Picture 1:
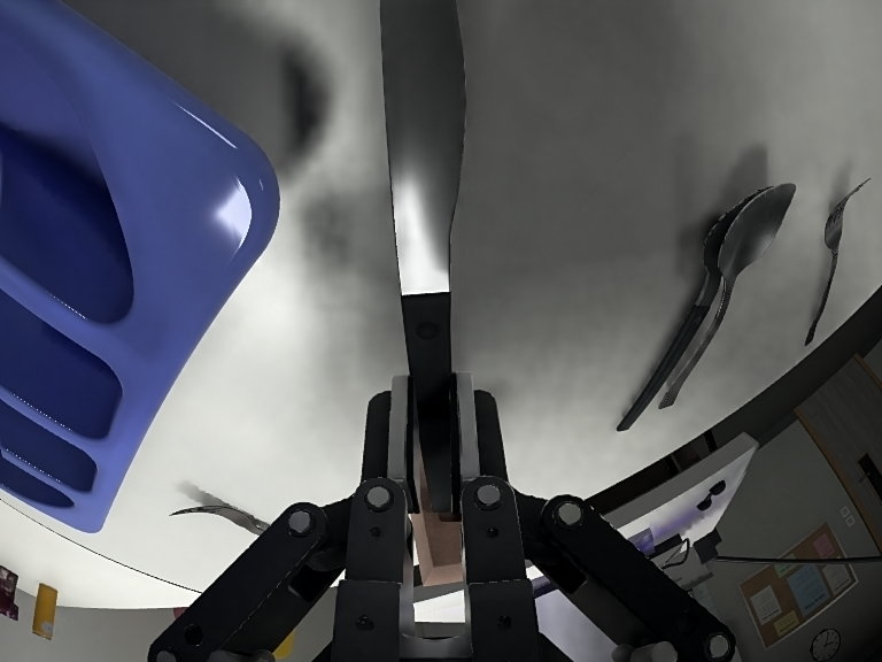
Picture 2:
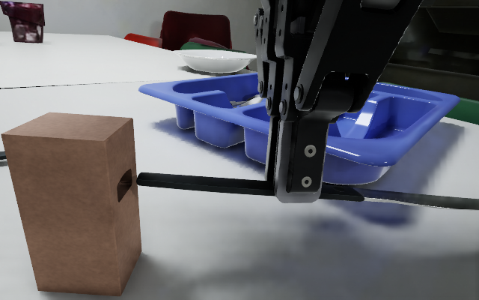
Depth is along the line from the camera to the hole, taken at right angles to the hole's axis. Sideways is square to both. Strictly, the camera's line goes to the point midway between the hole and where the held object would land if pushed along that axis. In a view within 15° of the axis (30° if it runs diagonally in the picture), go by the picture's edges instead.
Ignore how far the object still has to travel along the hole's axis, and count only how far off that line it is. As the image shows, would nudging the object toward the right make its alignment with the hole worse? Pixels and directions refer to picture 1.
No
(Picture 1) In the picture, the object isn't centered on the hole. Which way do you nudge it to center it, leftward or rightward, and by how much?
Rightward, 6.0 mm
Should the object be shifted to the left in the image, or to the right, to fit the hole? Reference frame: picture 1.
It should be shifted to the right.
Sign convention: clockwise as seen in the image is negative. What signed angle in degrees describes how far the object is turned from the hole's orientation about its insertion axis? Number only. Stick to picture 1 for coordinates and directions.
-7
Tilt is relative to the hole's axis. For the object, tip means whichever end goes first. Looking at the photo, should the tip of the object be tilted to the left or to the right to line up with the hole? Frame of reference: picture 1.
To the left.
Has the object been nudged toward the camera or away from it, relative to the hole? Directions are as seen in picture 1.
Toward it
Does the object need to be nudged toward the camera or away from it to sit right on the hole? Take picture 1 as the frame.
Away from it
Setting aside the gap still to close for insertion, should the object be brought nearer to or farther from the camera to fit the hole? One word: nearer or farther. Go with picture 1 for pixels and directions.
farther
